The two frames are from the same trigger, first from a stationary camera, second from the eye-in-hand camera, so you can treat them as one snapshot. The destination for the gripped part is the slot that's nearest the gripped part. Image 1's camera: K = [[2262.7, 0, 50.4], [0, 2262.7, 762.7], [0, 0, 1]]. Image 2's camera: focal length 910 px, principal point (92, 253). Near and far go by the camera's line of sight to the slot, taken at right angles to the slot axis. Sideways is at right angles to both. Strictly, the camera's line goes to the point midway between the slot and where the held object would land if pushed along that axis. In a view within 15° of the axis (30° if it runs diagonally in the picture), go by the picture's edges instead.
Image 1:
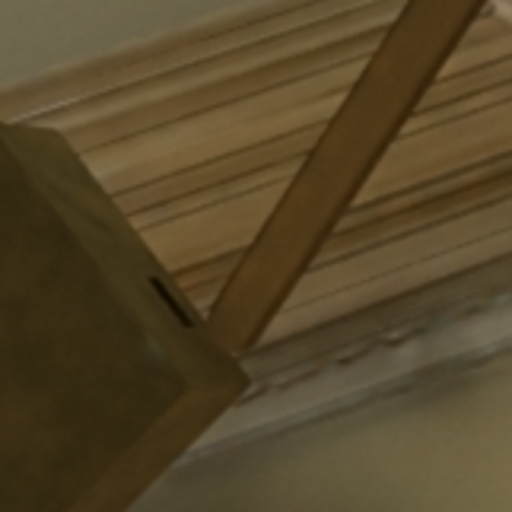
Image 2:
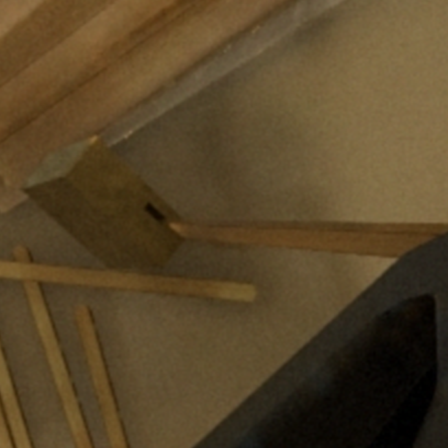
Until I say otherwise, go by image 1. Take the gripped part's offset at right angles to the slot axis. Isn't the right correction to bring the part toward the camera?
No
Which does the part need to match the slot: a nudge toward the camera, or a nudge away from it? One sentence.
It needs a nudge away from the camera.
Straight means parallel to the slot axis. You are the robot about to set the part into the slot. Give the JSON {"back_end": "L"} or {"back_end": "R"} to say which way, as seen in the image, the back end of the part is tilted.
{"back_end": "L"}
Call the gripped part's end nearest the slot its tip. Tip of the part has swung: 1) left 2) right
2
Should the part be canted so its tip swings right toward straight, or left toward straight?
Left
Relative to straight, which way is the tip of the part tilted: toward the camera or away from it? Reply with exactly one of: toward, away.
away
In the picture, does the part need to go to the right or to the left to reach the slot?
It needs to go to the left.
